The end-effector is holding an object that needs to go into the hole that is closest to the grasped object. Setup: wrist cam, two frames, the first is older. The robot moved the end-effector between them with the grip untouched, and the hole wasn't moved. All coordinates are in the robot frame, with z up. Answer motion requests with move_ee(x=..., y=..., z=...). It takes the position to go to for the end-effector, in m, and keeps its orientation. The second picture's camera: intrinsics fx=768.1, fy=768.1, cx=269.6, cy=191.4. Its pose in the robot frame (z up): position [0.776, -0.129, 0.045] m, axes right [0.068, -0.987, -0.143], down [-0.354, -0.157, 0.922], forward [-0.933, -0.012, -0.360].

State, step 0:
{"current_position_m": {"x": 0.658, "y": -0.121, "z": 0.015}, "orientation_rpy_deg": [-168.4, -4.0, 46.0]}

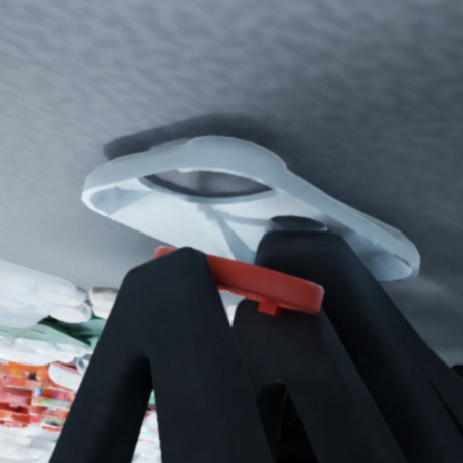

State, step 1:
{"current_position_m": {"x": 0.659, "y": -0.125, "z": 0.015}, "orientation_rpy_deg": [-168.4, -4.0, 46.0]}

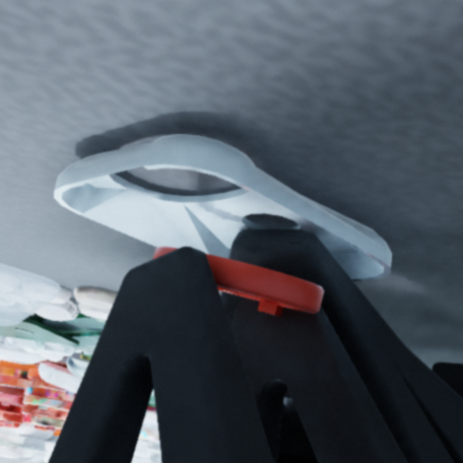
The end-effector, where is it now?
{"x": 0.659, "y": -0.125, "z": 0.015}
